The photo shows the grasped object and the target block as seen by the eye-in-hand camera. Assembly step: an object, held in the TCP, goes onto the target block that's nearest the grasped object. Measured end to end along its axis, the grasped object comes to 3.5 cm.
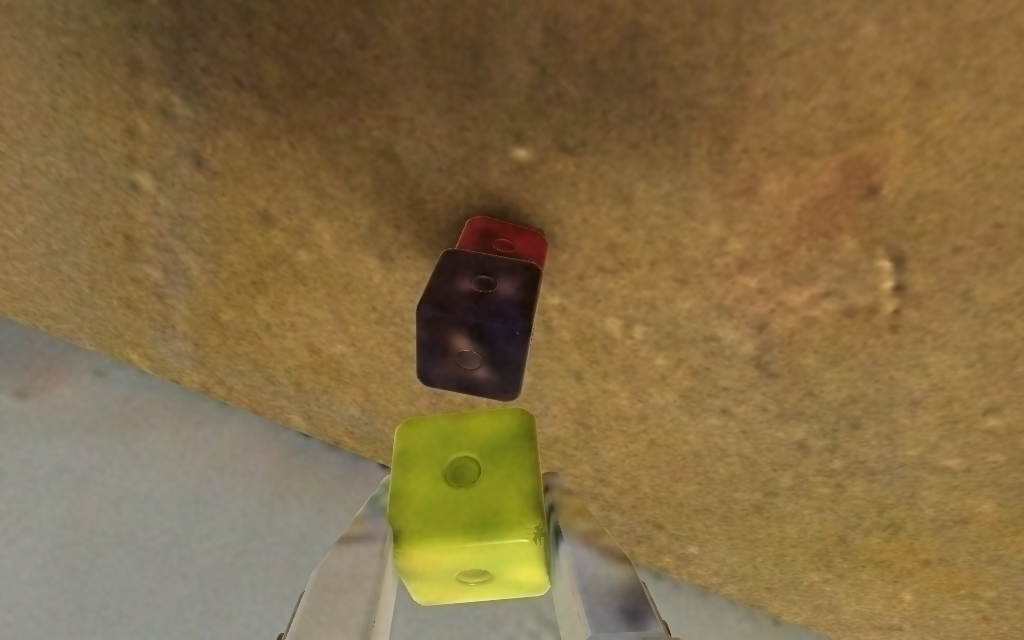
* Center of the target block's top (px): (468, 361)
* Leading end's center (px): (473, 445)
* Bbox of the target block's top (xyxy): [415, 310, 528, 407]
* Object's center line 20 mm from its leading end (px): (473, 514)
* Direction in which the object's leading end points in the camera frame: [-0.05, -0.72, 0.70]
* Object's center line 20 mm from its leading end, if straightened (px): (455, 510)
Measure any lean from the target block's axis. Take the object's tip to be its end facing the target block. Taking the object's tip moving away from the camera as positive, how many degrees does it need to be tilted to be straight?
2°
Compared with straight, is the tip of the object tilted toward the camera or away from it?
The tip is tilted 2° toward the camera.
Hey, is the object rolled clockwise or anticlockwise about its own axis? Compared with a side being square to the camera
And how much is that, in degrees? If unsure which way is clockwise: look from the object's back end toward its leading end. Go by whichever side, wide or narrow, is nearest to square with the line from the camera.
8° anticlockwise
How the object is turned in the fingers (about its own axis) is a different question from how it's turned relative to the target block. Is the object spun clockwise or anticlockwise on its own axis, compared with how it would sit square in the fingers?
Anticlockwise
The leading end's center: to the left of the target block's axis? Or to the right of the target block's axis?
Right
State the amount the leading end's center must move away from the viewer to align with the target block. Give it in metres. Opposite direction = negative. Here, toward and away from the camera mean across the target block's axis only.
0.002
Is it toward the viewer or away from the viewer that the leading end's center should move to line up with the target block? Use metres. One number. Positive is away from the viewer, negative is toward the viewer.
0.002
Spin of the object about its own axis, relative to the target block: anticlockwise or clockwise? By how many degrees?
11° anticlockwise
